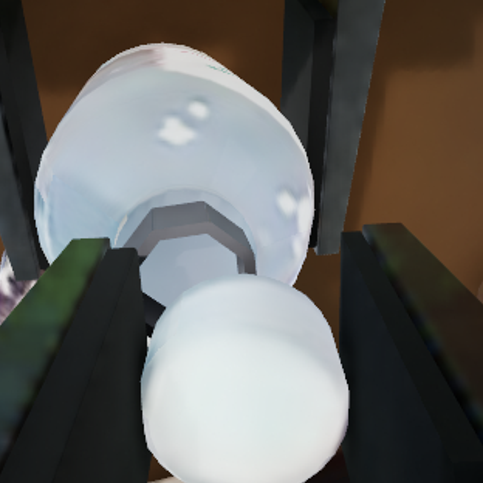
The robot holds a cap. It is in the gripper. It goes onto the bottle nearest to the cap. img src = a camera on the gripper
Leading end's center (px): [241, 361]
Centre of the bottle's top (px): [191, 290]
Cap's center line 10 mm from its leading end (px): [242, 406]
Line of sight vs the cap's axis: 28°
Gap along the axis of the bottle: 5 mm
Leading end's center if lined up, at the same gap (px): [194, 307]
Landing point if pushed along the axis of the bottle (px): [236, 341]
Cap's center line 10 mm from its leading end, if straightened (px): [255, 406]
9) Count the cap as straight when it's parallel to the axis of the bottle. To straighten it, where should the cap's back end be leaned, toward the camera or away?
It should be leaned away from the camera.
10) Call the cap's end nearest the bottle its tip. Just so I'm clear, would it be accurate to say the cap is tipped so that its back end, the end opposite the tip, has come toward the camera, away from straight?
Yes
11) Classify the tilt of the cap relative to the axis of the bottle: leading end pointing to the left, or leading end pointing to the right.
Right
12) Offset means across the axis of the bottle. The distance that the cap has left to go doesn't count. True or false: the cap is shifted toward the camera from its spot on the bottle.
False
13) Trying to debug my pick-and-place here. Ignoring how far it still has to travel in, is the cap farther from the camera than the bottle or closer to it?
Farther
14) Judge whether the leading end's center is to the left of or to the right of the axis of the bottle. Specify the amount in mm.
Right, 4 mm
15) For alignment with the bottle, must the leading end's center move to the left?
Yes
